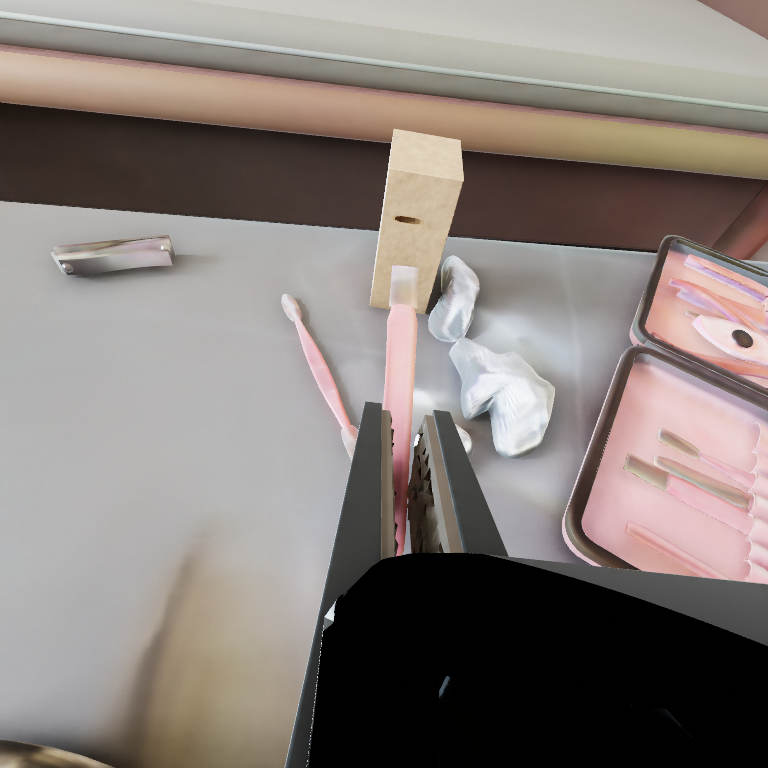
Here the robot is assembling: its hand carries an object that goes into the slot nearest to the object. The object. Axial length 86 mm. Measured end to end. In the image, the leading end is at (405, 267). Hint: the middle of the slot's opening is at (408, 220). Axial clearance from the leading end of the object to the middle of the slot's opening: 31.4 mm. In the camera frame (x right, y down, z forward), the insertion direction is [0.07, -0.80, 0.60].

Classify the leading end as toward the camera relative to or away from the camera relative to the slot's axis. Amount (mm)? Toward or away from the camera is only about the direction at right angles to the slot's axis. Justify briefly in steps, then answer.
Leading end at (405, 267), slot at (408, 220)
Gap along the axis ≈ 31.4 mm
Pushed straight in, it lands at (408, 212)
Its miss has a component of 7.7 px toward the camera
Scale that way ≈ 2.53 px/mm
Offset = 7.7 / 2.53 = 3.0 mm
Final answer: toward, 3.0 mm
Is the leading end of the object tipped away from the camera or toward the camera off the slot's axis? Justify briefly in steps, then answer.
If it were straight, the object would be seen about 38° from end-on
It's seen about 53° from end-on
Its back end leans 53 - 38 = 15° away from the camera, so its leading end points toward the camera
Final answer: toward
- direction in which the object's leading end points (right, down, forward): [0.06, -0.93, 0.37]
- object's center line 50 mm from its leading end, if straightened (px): (397, 396)
